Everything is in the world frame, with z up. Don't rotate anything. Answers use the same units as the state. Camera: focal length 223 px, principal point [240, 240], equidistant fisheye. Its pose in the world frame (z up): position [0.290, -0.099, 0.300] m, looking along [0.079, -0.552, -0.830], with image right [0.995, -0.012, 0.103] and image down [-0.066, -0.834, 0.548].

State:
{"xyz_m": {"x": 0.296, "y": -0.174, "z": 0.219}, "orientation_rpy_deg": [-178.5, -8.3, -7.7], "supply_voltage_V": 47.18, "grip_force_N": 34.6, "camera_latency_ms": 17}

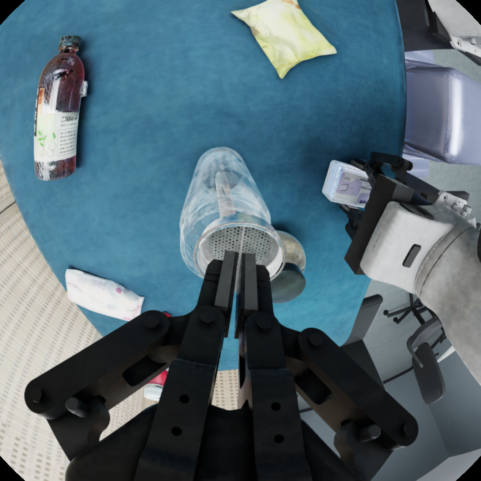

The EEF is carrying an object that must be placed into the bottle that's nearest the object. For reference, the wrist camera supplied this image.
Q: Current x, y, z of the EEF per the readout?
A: {"x": 0.296, "y": -0.174, "z": 0.219}

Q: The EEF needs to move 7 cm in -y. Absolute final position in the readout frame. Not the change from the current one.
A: {"x": 0.296, "y": -0.244, "z": 0.219}

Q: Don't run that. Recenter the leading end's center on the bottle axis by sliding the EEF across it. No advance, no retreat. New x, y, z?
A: {"x": 0.289, "y": -0.181, "z": 0.219}
